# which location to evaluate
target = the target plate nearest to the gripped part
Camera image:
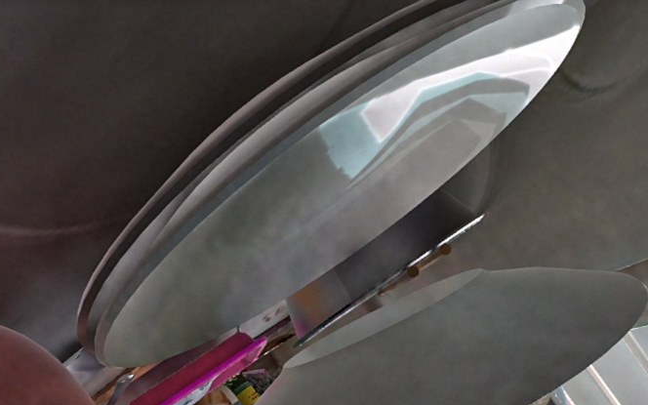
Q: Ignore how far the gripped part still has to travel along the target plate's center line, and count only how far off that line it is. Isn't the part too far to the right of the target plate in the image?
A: No
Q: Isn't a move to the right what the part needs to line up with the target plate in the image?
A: Yes
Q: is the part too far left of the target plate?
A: yes
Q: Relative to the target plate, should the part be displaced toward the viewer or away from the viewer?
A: Toward the viewer
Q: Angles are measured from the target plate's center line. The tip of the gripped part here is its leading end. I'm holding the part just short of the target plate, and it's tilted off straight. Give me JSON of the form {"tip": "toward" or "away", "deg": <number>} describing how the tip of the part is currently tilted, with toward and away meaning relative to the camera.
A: {"tip": "toward", "deg": 3}
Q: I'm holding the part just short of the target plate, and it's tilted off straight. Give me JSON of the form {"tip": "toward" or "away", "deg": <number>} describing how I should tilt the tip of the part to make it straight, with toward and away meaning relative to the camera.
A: {"tip": "away", "deg": 3}
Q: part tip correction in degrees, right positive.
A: -8
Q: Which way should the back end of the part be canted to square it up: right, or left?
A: It should be canted right.
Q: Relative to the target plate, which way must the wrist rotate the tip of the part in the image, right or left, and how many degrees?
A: Left, 8 degrees
